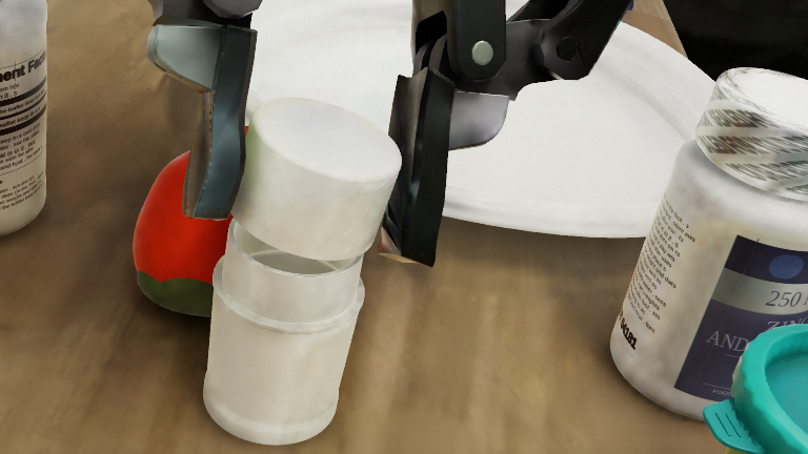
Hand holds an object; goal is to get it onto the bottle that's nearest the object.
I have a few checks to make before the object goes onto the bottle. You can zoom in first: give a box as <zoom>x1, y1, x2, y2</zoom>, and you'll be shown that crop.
<zoom>110, 30, 380, 300</zoom>
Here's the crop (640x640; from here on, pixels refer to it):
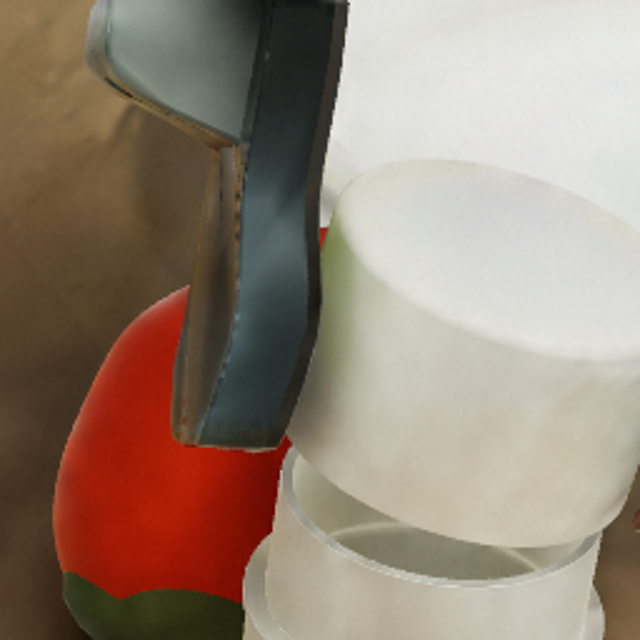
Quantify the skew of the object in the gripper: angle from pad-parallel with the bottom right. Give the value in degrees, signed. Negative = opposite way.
-1
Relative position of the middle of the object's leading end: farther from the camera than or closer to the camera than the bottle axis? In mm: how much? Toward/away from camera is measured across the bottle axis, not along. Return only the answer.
0 mm
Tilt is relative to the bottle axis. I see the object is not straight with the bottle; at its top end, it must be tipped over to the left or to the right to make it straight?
It must be tipped to the left.
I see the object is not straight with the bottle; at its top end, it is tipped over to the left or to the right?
It is tipped to the right.
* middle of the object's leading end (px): (453,436)
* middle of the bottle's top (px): (444,488)
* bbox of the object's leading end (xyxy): [273, 335, 627, 548]
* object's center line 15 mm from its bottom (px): (503,294)
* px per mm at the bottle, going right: 11.1
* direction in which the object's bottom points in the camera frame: [-0.33, 0.81, 0.48]
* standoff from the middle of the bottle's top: 5 mm
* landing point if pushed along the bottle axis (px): (445,486)
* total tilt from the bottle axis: 9°
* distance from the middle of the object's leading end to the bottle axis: 0 mm
